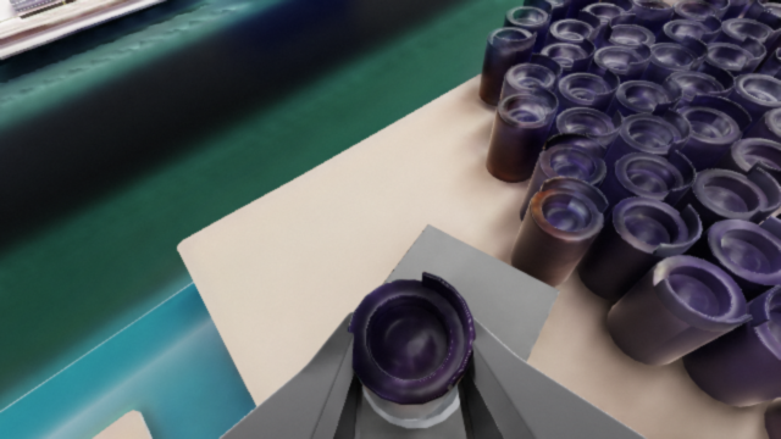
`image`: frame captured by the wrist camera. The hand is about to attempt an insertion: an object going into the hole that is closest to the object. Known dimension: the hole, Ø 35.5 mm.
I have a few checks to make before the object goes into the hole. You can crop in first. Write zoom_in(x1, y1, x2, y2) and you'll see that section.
zoom_in(250, 189, 500, 439)
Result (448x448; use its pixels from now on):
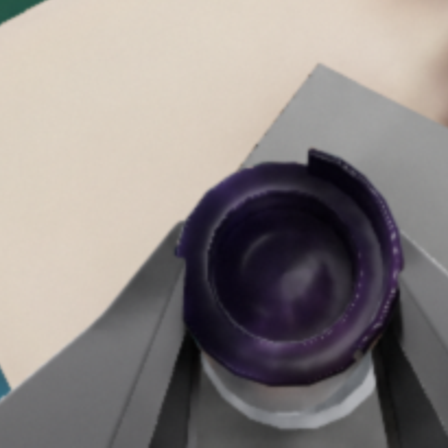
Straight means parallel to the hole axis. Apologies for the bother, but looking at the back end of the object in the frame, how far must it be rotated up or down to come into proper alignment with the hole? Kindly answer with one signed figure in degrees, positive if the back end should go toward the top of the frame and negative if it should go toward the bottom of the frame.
+4.6°
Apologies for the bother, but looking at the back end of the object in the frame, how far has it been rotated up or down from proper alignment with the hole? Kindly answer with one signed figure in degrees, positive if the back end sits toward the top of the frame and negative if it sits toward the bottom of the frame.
-4.6°
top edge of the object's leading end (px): (279, 242)
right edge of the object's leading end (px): (362, 322)
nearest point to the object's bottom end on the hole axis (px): (292, 303)
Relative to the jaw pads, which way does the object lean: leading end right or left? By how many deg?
0.0°
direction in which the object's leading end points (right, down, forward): [0.03, 0.52, 0.85]
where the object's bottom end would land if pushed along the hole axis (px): (282, 336)
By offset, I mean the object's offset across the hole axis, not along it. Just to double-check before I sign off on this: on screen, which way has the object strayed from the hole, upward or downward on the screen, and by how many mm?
Downward, 3.5 mm
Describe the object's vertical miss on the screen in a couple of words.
Too far down
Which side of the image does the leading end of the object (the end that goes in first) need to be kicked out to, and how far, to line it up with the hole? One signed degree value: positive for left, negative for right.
-1.6°
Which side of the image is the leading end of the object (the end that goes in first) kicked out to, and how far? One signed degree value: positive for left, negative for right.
1.6°
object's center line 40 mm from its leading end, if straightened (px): (275, 246)
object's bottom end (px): (281, 322)
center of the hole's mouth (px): (292, 318)
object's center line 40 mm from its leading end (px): (283, 269)
